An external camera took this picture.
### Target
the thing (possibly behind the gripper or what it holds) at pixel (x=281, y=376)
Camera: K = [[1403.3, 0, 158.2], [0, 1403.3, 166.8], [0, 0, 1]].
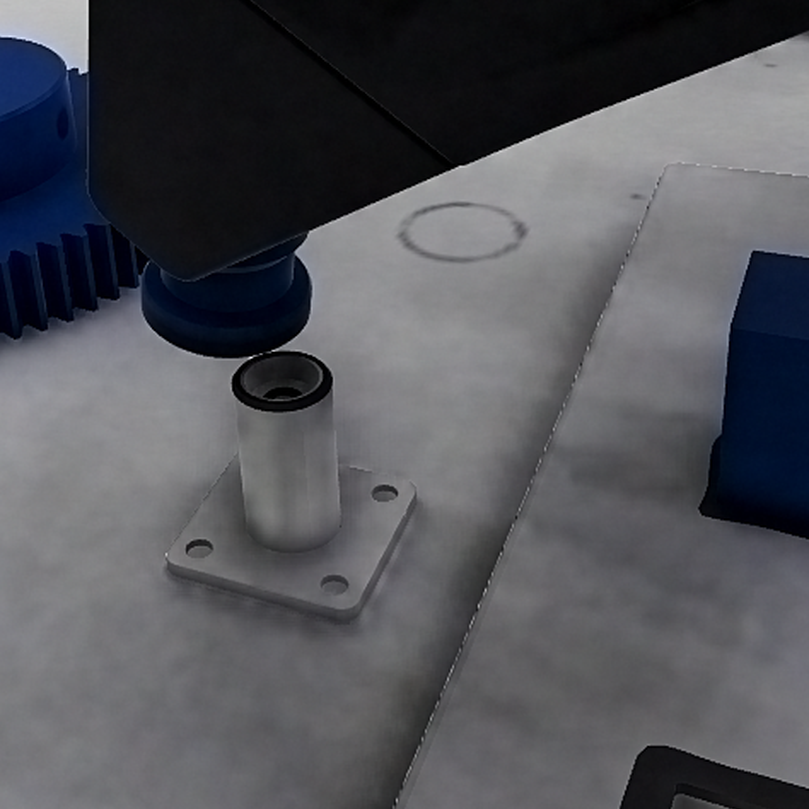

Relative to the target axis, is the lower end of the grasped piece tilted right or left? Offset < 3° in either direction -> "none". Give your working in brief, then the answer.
Lower end at (225, 307)
10 mm back along its center line: (229, 211)
If it were straight, that would be at (215, 206)
The difference has a component of 13.4 px right
At about 11.95 px/mm, that's 13.4 / 11.95 = 1.1 mm
Its back end leans asin(1.1 / 10) = 6° that way, so its lower end points left
Final answer: Left
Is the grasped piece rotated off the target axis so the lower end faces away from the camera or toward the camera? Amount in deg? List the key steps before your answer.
If it were straight, the grasped piece would be seen about 59° from end-on
It's seen about 53° from end-on
Its back end leans 59 - 53 = 6° toward the camera, so its lower end points away from the camera
Final answer: 6° away
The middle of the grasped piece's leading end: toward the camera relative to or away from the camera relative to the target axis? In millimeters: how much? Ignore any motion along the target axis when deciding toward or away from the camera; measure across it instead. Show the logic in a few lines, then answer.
Lower end at (225, 307), target at (281, 376)
Gap along the axis ≈ 2.7 mm
Pushed straight on, it lands at (228, 333)
Its miss has a component of 47.0 px away from the camera
Scale that way ≈ 6.47 px/mm
Offset = 47.0 / 6.47 = 7.3 mm
Final answer: 7.3 mm away
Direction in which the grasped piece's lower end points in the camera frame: [-0.01, 0.85, 0.52]
